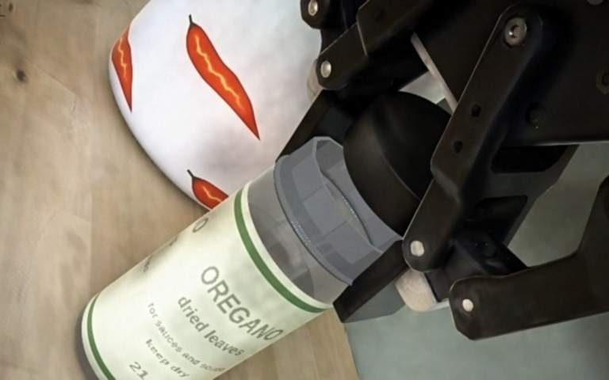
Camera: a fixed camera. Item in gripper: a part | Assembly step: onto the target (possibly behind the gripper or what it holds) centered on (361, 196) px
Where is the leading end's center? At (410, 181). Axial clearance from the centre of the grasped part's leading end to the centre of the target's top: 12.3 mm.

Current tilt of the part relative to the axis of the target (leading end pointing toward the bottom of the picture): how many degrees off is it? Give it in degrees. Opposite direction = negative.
+7
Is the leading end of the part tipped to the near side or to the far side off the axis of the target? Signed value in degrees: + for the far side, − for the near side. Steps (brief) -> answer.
If it were straight, the part would be seen about 76° from end-on
It's seen about 59° from end-on
Its tail end leans 76 - 59 = 17° to the near side, so its leading end points to the far side
Final answer: +17
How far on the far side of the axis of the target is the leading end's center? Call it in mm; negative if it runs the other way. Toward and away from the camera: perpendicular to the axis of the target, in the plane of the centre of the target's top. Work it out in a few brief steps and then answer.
Leading end at (410, 181), target at (361, 196)
Gap along the axis ≈ 12.3 mm
Pushed straight on, it lands at (378, 203)
Its miss has a component of 10.2 px to the far side
Scale that way ≈ 1.0 px/mm
Offset = 10.2 / 1.0 = 10.2 mm
Final answer: +10.2
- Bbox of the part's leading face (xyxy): [342, 117, 473, 253]
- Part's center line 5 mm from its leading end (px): (421, 172)
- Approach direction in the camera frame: [-0.75, 0.55, 0.37]
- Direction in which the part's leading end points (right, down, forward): [-0.53, 0.58, 0.62]
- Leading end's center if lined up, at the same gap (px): (394, 173)
